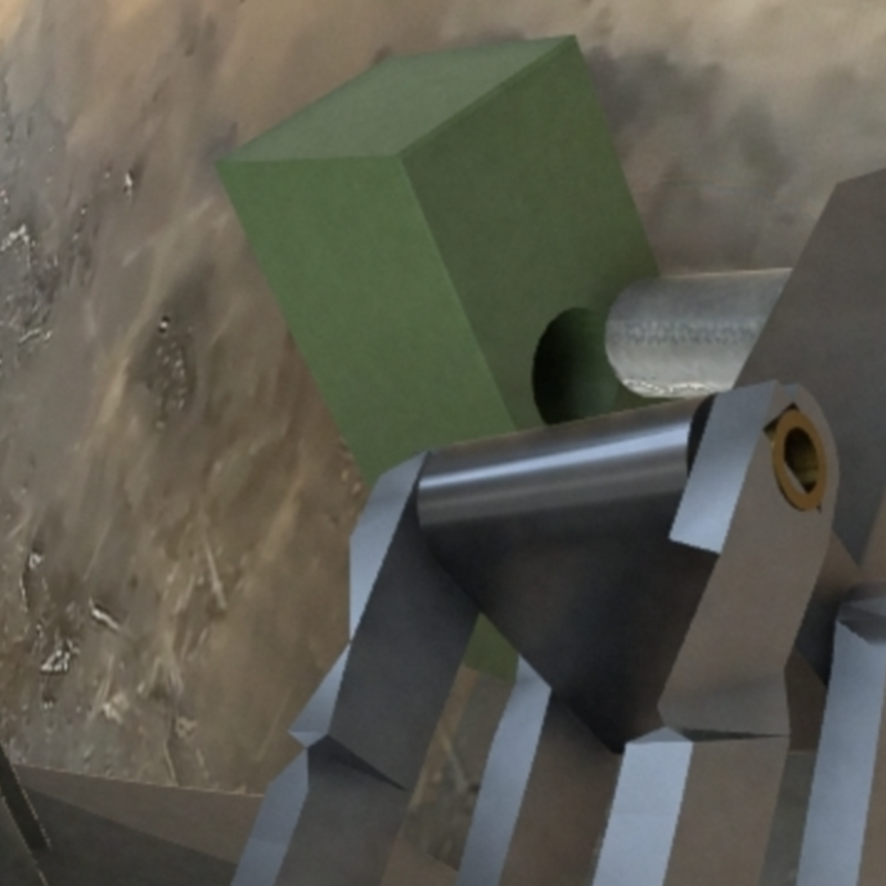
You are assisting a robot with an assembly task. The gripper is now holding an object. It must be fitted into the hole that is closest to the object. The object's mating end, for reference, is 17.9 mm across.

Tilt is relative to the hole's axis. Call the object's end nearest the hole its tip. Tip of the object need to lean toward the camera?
Yes

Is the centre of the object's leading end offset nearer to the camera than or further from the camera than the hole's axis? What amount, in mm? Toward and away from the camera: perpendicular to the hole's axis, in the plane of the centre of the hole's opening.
11.0 mm further

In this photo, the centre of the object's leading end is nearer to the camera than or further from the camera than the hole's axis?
further

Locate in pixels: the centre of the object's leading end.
(647, 337)

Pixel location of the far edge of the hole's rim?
(619, 375)

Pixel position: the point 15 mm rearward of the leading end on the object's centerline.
(719, 336)

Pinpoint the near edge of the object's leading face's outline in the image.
(601, 333)

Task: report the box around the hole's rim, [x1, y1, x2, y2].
[531, 307, 619, 438]

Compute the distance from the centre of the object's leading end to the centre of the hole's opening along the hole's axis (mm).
3.7

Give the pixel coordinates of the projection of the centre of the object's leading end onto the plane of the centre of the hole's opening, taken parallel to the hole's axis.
(628, 336)
